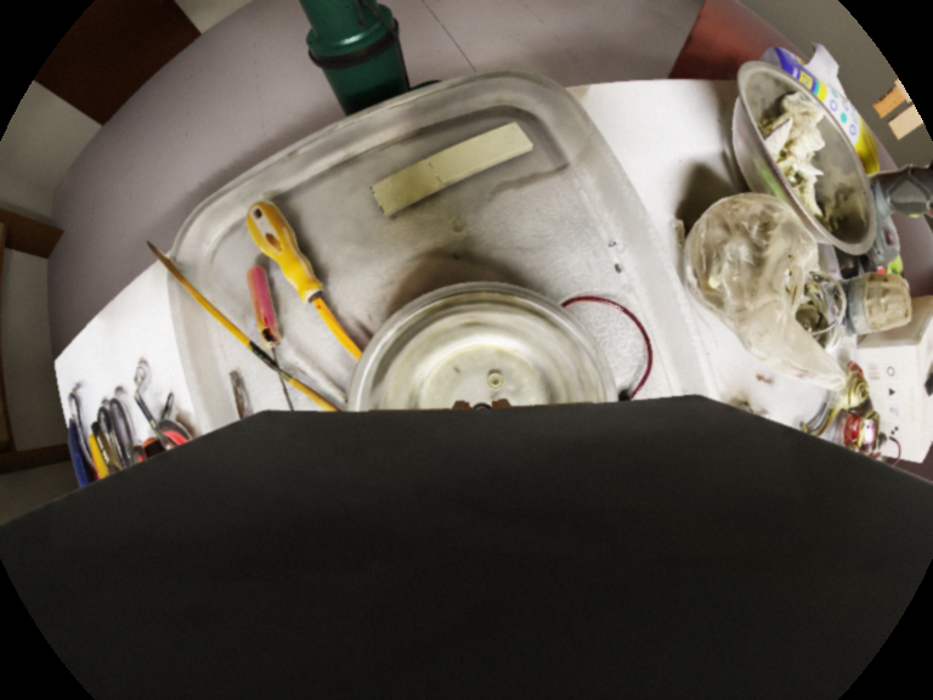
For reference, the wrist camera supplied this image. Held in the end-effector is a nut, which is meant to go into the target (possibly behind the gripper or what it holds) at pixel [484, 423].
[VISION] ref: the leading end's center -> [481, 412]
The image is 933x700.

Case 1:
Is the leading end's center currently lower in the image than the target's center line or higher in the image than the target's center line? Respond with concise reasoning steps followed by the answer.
Leading end at [481, 412], target at [484, 423]
Gap along the axis ≈ 9.4 mm
Pushed straight in, it lands at [481, 409]
Its miss has a component of 13.5 px toward the top of the picture
Scale that way ≈ 1.99 px/mm
Offset = 13.5 / 1.99 = 6.8 mm
Answer: higher
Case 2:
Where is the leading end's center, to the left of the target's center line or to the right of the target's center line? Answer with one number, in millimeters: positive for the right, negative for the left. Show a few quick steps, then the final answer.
Leading end at [481, 412], target at [484, 423]
Gap along the axis ≈ 9.4 mm
Pushed straight in, it lands at [481, 409]
Its miss has a component of 3.3 px to the left
Scale that way ≈ 2.02 px/mm
Offset = 3.3 / 2.02 = 1.6 mm
Answer: -1.6
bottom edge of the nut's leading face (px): [481, 422]
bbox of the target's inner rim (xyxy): [356, 293, 609, 539]
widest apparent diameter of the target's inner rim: 253 px
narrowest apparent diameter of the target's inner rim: 244 px
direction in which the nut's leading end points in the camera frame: [0.03, -0.09, 1.00]
